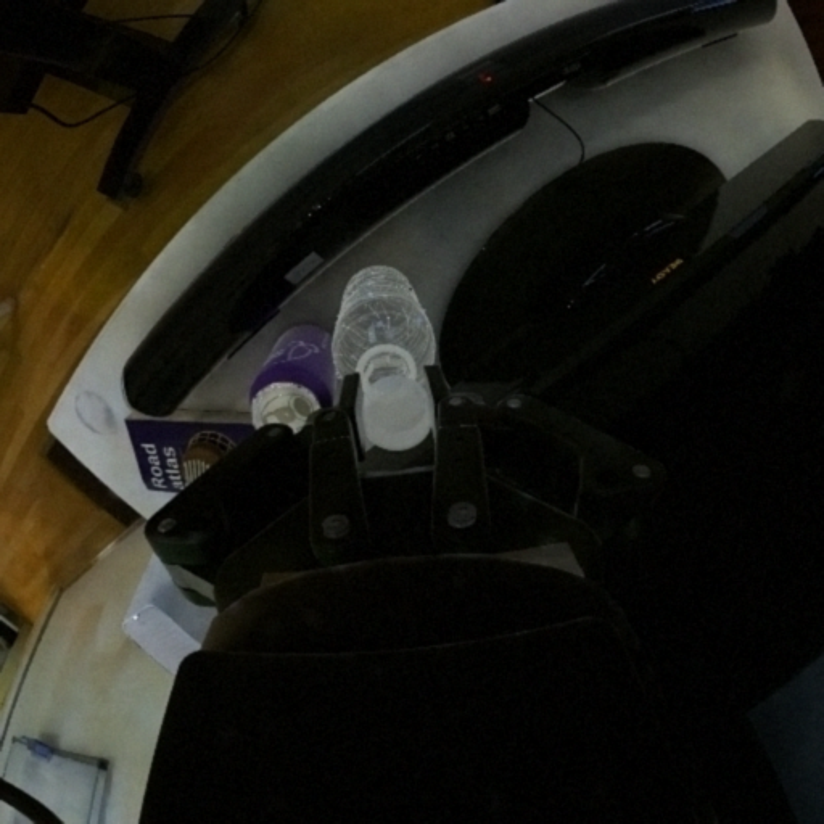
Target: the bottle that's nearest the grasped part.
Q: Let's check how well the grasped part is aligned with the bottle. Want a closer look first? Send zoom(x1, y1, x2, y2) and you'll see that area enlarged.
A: zoom(300, 300, 470, 470)
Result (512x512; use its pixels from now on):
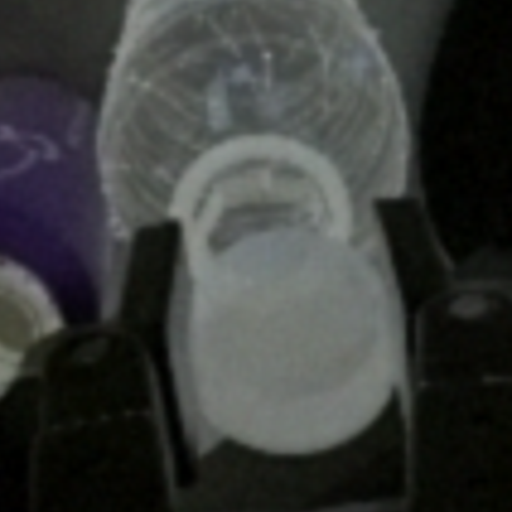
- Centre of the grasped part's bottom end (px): x=290, y=321
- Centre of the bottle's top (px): x=265, y=253
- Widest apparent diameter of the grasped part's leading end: 204 px
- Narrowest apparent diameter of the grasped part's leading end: 182 px
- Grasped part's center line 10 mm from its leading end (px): x=292, y=354
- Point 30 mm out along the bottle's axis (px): x=275, y=343
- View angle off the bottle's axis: 26 deg
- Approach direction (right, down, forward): [-0.10, -0.49, 0.86]
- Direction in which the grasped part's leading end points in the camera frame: [-0.06, -0.46, 0.89]
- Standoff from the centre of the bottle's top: 0.030 m
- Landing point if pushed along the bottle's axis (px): x=278, y=233
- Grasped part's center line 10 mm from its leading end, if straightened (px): x=295, y=357
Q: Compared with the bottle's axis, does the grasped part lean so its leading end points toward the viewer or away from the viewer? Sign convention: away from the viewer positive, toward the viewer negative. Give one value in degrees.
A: 2
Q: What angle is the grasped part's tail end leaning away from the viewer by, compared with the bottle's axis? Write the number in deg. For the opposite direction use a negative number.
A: -2
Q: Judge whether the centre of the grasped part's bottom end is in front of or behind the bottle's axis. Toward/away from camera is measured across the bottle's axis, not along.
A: In front
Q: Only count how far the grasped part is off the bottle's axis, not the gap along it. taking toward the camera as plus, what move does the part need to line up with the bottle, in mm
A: -3 mm
